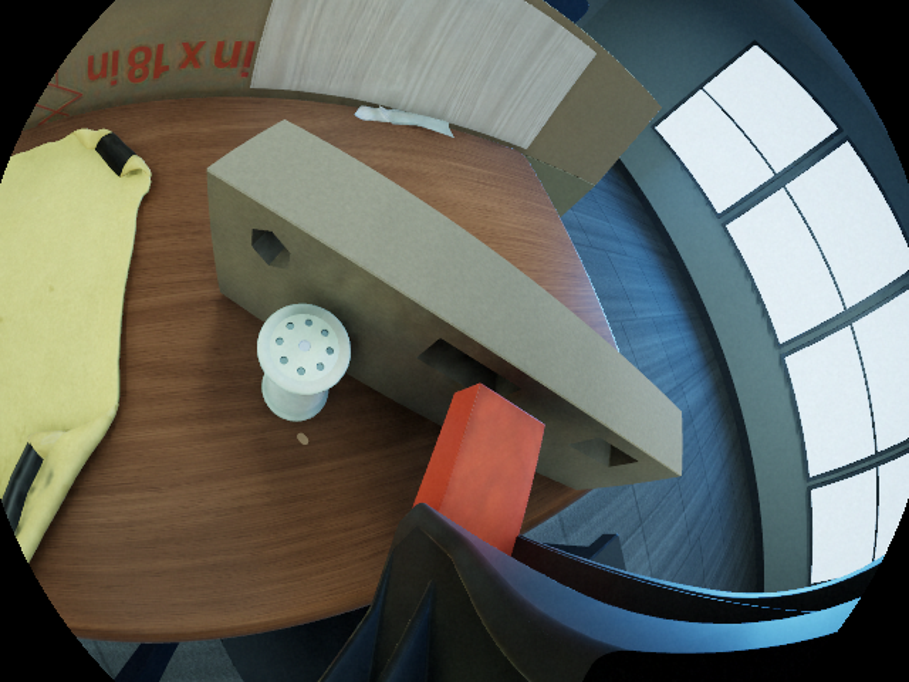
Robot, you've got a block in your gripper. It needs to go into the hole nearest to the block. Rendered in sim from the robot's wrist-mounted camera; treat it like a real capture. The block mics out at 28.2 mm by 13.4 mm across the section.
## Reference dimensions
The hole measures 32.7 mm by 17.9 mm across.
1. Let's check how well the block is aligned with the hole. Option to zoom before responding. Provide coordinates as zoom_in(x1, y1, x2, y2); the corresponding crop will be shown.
zoom_in(360, 290, 640, 570)
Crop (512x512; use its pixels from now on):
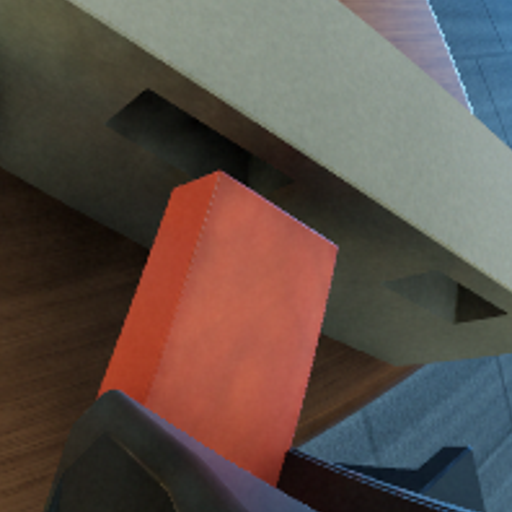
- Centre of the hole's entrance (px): [198, 152]
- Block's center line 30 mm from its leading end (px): [208, 385]
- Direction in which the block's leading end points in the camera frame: [0.31, -0.77, 0.56]
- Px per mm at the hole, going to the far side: 2.7
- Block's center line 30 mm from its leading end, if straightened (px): [209, 386]
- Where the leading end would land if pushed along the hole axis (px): [270, 170]
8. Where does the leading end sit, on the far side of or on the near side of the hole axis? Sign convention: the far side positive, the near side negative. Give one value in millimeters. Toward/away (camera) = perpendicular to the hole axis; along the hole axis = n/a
-1.4
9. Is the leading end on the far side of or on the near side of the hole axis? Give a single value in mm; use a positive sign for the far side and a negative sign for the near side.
-1.4
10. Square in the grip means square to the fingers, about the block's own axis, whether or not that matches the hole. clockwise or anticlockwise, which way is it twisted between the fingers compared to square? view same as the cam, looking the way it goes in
clockwise
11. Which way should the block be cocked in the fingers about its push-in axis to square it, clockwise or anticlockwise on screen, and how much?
anticlockwise, 7°
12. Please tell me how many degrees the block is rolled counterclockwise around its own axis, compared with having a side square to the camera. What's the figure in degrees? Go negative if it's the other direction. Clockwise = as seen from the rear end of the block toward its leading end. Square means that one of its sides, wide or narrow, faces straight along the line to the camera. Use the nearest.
-36
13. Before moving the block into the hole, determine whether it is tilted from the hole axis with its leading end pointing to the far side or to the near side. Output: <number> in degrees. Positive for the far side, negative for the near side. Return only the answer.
0
